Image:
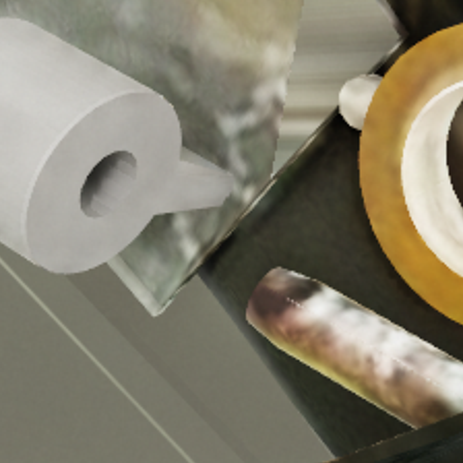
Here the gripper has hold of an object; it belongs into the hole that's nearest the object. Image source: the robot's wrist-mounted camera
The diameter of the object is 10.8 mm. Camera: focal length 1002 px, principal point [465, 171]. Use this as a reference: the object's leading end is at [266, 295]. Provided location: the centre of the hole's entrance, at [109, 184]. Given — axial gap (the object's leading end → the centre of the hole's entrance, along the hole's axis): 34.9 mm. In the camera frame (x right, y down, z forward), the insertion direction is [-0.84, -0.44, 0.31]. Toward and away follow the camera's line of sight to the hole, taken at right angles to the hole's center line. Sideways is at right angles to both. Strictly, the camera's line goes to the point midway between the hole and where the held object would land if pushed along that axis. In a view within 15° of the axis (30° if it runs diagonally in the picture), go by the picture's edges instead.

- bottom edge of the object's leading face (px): [248, 324]
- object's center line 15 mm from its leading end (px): [352, 345]
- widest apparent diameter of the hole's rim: 76 px
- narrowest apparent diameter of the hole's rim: 44 px
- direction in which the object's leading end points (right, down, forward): [-0.85, -0.42, 0.31]
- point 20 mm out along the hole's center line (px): [206, 242]
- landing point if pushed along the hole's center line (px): [88, 186]
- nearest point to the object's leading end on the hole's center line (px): [283, 289]

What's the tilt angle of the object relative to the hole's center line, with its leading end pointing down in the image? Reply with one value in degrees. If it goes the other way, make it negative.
+1

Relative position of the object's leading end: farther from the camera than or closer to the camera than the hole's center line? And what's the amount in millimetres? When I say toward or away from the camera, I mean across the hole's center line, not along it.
4.0 mm closer

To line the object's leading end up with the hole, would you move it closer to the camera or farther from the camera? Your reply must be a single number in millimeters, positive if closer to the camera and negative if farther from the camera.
-4.0
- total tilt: 1°
